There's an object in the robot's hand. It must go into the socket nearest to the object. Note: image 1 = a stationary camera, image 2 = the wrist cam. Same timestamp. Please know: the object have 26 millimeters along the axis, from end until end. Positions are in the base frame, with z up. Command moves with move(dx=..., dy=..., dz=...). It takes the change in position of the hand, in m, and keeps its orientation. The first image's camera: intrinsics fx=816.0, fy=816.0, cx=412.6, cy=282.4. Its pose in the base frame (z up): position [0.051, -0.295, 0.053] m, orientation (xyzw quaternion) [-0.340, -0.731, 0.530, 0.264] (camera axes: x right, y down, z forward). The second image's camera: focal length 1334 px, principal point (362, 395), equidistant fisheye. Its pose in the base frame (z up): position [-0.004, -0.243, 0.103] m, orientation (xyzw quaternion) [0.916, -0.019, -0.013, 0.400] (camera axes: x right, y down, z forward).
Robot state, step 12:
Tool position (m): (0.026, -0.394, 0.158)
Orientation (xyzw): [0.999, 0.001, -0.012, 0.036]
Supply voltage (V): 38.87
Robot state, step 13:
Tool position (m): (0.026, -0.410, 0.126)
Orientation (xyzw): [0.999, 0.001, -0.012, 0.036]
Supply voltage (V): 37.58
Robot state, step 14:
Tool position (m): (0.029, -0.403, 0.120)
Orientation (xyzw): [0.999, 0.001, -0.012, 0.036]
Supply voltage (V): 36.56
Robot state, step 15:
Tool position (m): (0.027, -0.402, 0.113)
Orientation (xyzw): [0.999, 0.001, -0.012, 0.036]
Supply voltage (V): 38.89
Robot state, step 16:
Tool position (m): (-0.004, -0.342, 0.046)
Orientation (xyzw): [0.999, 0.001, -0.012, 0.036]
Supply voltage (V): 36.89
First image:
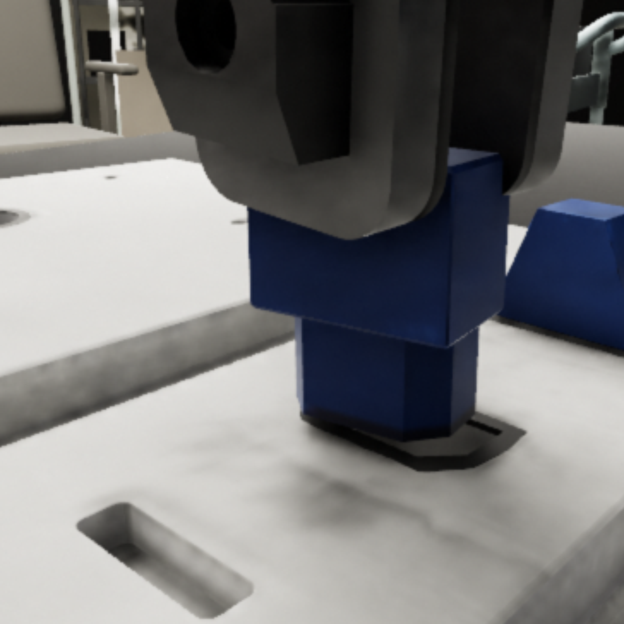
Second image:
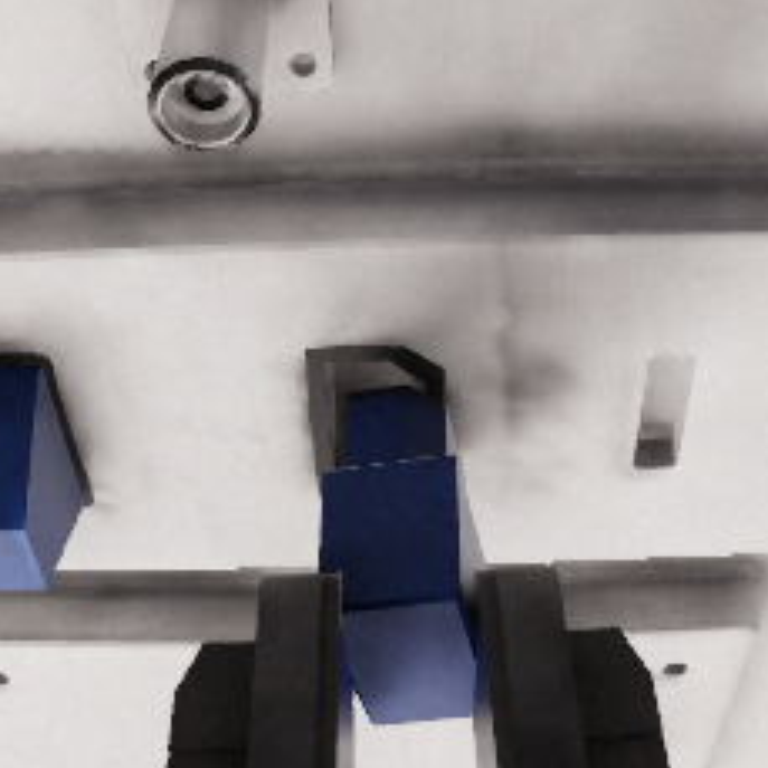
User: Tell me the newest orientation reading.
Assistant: [0.999, 0.001, -0.012, 0.036]
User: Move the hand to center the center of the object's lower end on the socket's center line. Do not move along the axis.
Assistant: move(dx=-0.003, dy=0.001, dz=0.000)
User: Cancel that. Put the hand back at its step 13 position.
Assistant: move(dx=0.030, dy=-0.068, dz=0.080)
